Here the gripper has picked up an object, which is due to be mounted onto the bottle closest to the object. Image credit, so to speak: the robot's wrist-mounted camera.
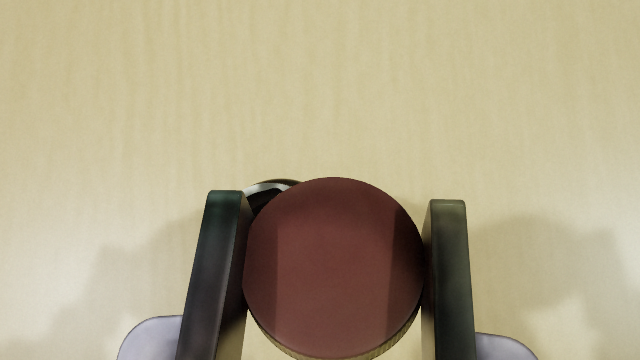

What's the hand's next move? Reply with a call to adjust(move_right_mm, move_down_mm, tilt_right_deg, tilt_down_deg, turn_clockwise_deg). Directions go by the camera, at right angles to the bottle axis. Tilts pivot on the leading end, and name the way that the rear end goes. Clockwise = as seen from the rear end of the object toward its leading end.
adjust(-22.3, -11.4, -1, 14, 0)

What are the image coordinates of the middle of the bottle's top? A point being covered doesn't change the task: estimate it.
(267, 238)

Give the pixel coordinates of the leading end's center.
(333, 273)

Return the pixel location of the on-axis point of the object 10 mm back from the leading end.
(331, 261)

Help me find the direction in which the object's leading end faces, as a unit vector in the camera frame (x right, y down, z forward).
[0.07, 0.42, 0.90]

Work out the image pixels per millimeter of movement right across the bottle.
3.2

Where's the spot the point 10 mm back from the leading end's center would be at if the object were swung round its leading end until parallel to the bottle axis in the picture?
(331, 272)

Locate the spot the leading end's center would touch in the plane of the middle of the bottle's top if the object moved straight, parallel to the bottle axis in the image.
(340, 275)
